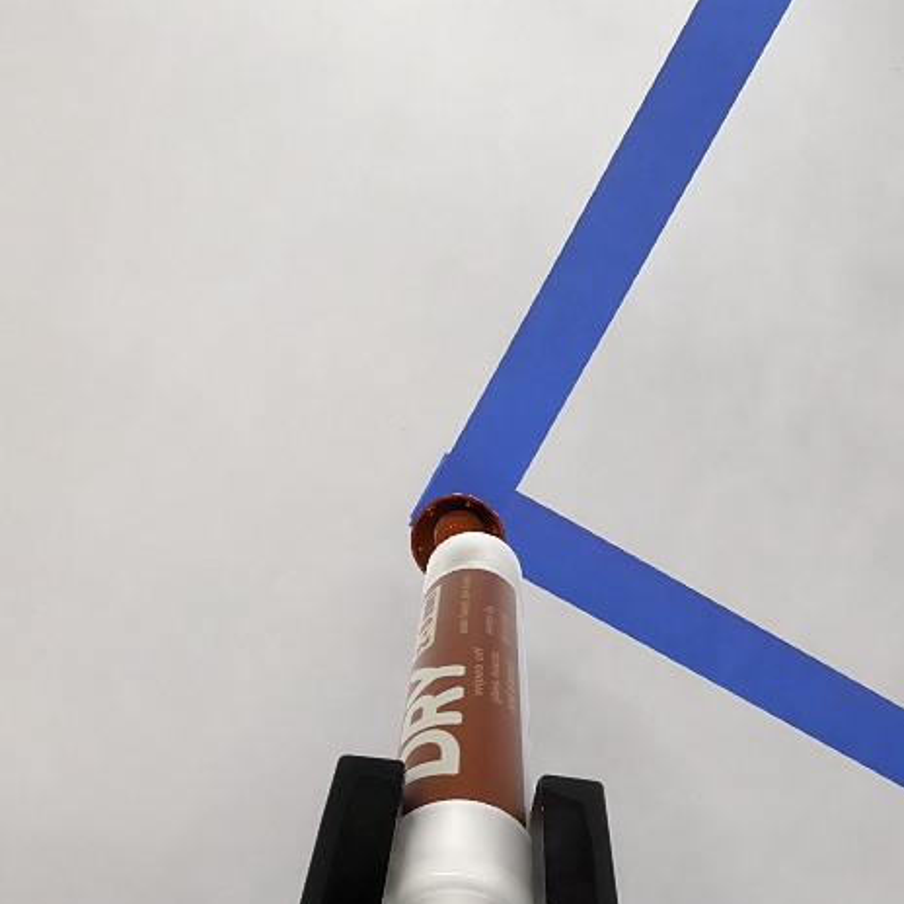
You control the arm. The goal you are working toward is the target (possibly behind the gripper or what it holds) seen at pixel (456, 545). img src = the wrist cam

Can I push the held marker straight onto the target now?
Not yet. Tilt the held marker's back end 13° toward the top of the picture, pivoting on its leading end. Shift the held marker 3.5 mm to the left and 4.4 mm toward the top of the picture. Then slide it straight on.
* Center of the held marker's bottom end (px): [474, 575]
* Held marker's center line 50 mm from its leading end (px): [466, 716]
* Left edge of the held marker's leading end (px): [426, 576]
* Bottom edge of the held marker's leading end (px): [474, 618]
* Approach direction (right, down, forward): [-0.04, -0.21, 0.98]
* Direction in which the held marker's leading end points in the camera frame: [-0.03, -0.43, 0.90]
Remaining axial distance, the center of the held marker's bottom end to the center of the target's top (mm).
Unclear from nearly end-on: about 0 to 13 mm. A side view would help.
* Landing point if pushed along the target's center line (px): [475, 567]
